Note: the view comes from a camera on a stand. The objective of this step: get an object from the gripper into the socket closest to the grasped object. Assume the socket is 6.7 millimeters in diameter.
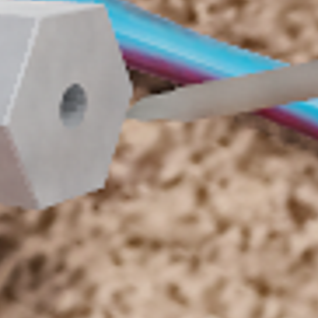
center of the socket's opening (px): (73, 106)
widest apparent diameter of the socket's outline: 46 px
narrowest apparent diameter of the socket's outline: 26 px
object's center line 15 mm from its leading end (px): (213, 99)
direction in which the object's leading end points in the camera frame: [-0.62, 0.08, 0.78]
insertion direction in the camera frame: [-0.70, -0.16, 0.69]
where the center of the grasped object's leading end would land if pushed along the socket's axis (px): (100, 112)

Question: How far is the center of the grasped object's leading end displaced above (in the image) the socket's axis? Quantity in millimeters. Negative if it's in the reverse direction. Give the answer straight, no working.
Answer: 0

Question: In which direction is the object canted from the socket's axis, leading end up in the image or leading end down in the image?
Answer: down

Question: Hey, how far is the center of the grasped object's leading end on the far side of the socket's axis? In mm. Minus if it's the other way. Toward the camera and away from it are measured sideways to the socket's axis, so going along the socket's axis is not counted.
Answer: +7

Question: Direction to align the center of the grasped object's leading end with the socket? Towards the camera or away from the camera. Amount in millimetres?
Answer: 7 mm towards

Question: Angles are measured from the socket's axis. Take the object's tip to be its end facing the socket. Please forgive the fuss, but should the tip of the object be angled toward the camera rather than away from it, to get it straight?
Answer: Yes

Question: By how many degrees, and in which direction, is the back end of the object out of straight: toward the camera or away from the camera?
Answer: 7°, toward the camera
